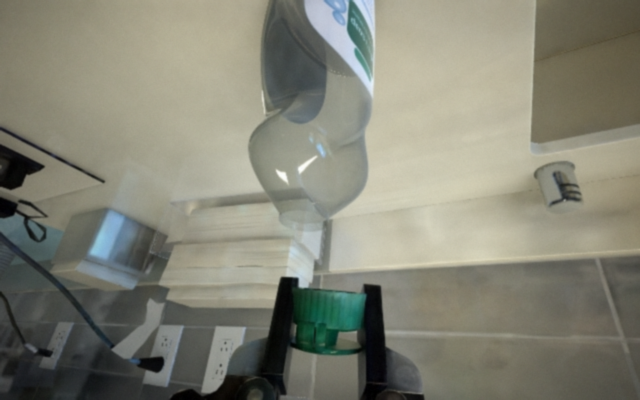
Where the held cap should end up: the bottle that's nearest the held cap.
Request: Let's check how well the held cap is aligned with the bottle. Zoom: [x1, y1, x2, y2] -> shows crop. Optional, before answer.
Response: [200, 110, 440, 350]
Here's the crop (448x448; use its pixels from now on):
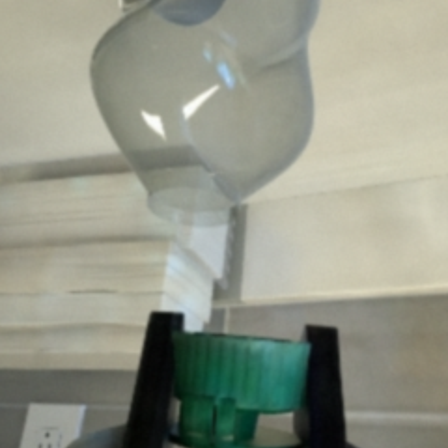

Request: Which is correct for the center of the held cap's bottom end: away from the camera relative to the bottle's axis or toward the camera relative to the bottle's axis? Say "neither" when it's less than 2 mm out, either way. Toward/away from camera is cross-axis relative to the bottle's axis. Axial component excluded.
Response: toward

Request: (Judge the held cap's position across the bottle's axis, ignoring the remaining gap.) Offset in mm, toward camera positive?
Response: 8 mm

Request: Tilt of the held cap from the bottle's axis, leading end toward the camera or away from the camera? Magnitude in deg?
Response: toward, 14°

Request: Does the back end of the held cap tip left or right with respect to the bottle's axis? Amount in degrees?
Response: right, 1°

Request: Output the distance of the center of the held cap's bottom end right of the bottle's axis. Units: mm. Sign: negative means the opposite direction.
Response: +14

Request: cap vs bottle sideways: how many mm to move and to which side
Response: 14 mm, left

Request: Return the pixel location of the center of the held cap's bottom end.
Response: (241, 336)

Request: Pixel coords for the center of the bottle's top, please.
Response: (194, 193)

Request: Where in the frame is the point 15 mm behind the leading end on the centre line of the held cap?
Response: (235, 412)

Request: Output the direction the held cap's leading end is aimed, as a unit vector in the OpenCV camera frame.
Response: [0.09, -0.96, 0.25]

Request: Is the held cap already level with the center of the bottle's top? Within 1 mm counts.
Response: no

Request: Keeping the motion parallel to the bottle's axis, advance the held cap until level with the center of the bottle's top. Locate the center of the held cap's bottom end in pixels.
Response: (252, 185)

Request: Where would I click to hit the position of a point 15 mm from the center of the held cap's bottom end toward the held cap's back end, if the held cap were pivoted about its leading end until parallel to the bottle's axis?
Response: (235, 412)

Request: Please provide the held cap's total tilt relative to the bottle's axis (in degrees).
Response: 14°
